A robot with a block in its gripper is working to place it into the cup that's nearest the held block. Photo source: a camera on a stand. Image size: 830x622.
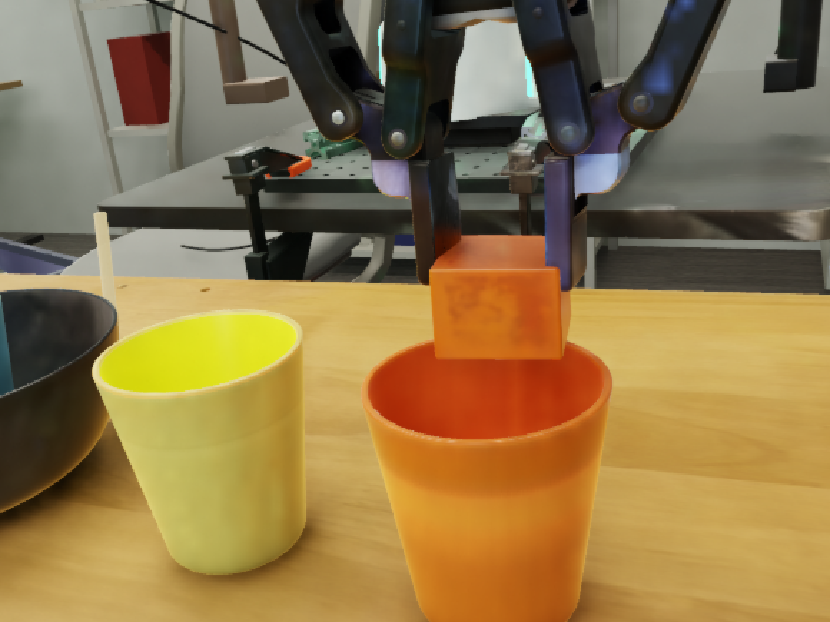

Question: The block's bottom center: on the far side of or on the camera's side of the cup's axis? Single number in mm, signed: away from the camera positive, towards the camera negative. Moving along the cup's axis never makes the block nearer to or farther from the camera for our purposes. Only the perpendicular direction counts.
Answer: 3.6
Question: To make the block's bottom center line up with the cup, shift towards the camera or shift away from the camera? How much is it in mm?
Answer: 3.6 mm towards
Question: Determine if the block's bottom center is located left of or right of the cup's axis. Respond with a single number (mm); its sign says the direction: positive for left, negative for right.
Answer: -7.6
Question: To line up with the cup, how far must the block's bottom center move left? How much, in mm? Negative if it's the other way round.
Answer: 7.6
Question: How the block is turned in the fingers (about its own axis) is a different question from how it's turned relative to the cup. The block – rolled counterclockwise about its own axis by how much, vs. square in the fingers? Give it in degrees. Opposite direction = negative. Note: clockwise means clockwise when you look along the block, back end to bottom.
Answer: 9.8
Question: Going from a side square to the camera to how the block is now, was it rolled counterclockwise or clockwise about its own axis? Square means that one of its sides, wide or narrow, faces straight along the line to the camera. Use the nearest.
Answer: Clockwise
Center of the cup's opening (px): (484, 380)
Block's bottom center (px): (506, 337)
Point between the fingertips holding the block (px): (501, 282)
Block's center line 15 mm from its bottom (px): (503, 291)
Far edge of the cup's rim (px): (482, 334)
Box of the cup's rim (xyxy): [369, 334, 603, 438]
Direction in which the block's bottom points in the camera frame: [0.10, 0.93, 0.36]
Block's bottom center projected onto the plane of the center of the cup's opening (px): (508, 373)
